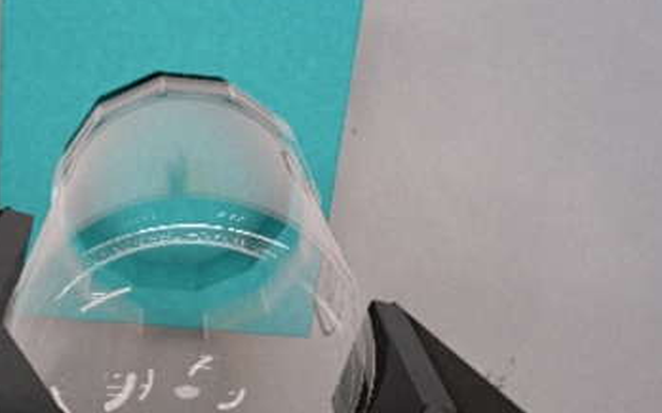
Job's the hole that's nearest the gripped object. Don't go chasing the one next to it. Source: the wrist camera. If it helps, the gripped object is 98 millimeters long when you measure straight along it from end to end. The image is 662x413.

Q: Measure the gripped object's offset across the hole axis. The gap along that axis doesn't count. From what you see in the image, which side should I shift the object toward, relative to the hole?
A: The left
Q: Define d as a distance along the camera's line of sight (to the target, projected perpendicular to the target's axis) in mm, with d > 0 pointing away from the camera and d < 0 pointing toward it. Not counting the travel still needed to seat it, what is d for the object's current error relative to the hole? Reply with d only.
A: -3
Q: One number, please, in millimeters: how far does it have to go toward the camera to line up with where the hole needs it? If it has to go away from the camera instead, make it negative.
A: -3 mm
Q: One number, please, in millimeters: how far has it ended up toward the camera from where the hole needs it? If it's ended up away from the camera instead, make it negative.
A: +3 mm
